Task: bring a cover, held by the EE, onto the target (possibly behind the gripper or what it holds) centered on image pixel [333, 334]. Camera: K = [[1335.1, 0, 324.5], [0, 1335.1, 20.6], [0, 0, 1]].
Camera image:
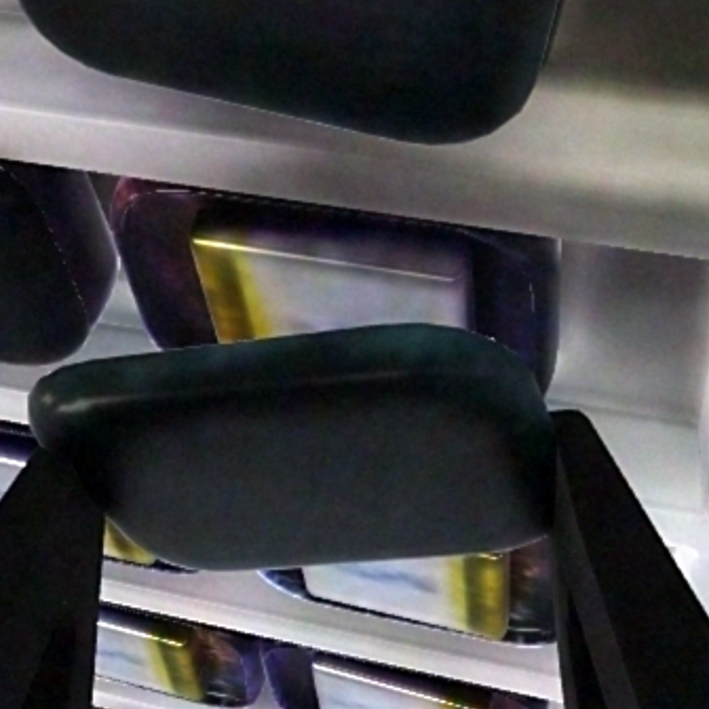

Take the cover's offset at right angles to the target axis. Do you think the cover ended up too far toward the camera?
Yes
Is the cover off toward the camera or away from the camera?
toward the camera
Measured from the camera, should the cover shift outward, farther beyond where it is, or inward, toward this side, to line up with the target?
Outward
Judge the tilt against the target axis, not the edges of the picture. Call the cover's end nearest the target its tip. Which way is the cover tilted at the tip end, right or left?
Left
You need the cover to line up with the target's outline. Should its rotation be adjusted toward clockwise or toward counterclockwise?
It should be adjusted toward clockwise.
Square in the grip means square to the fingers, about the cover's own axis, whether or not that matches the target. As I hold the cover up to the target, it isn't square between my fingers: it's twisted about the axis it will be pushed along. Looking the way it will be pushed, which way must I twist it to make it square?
Clockwise
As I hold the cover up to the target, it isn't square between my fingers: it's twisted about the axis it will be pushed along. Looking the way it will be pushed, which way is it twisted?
Counterclockwise
